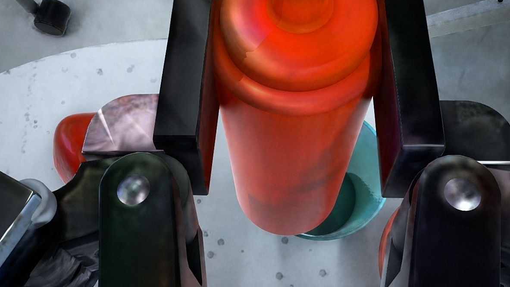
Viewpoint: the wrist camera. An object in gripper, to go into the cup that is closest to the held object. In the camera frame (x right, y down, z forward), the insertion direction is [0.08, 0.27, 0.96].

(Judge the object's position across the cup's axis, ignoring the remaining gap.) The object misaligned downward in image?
Yes

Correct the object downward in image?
No

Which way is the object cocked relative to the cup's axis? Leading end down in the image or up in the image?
Down

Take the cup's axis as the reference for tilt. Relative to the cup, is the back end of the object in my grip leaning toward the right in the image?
Yes

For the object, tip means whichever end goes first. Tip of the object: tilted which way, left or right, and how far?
4° to the left

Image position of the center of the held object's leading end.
(286, 185)

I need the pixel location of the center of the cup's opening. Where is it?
(319, 170)

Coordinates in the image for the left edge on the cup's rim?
(252, 171)

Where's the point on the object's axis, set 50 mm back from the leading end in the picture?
(295, 129)

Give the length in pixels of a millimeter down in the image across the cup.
2.9

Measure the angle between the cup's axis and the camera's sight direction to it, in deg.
12°

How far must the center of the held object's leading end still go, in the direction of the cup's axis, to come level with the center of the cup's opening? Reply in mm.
Unclear from nearly end-on: probably 0 to 8 mm. A side view would help.

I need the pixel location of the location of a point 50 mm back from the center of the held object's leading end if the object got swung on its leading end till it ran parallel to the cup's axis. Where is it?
(280, 150)

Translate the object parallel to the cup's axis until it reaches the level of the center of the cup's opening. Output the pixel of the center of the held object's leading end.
(287, 187)

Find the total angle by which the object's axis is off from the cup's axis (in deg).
7°
